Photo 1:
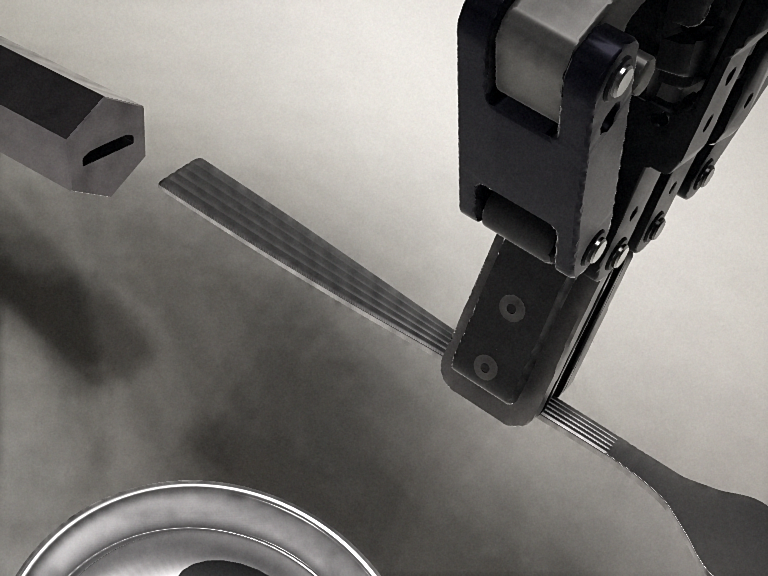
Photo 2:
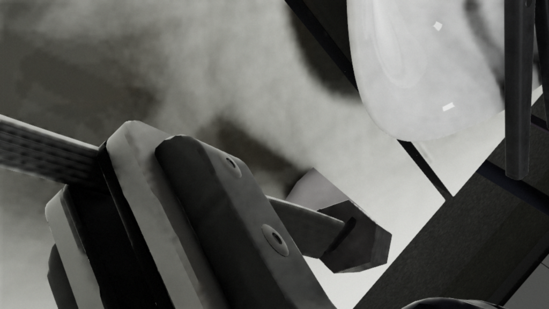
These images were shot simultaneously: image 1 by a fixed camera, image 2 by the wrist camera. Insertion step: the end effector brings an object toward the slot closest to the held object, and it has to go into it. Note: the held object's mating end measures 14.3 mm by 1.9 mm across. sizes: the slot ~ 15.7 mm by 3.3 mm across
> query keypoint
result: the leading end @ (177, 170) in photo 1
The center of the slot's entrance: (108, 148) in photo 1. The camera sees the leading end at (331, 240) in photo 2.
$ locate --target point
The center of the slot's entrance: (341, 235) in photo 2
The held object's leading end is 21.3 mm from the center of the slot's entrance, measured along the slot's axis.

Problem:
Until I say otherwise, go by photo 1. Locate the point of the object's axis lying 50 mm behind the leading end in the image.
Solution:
(353, 286)

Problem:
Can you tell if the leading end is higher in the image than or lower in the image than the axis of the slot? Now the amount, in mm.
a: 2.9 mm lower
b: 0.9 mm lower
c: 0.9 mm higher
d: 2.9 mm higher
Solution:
d

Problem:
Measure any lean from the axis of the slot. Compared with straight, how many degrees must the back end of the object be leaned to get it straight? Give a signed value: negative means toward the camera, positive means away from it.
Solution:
-10°

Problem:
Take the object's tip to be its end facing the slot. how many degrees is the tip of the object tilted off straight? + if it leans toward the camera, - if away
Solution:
+10°

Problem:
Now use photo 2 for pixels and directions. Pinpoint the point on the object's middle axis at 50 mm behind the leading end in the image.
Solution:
(249, 214)

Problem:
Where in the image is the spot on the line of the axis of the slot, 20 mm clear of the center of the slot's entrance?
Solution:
(329, 232)

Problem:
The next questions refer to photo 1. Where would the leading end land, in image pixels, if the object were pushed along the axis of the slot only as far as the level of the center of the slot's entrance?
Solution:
(112, 136)

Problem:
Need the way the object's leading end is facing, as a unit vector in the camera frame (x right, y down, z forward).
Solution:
[-0.79, -0.52, 0.32]

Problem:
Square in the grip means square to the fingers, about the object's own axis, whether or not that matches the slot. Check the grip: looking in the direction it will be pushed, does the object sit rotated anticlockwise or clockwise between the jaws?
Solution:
It sits rotated anticlockwise between the jaws.

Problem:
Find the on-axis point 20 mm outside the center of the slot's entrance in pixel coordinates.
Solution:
(168, 180)

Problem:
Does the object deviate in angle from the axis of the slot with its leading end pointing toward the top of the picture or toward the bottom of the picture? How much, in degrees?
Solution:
Up, 5 degrees

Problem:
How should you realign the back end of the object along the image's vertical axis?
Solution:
Tilt it up

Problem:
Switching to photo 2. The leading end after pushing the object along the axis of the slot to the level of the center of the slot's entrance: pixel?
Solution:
(343, 243)

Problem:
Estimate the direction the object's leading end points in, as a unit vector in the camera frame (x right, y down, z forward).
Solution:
[0.47, 0.26, 0.84]

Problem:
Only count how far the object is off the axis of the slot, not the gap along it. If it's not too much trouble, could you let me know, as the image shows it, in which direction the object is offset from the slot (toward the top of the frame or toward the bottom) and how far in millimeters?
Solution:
Toward the bottom of the frame, 2.8 mm

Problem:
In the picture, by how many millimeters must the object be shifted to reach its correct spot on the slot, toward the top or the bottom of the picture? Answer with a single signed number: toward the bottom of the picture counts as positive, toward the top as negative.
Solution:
-2.8 mm

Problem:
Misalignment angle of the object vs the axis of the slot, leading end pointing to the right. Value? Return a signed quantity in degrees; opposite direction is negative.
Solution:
+11

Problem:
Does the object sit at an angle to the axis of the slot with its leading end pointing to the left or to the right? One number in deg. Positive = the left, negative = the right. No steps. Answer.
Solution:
-11
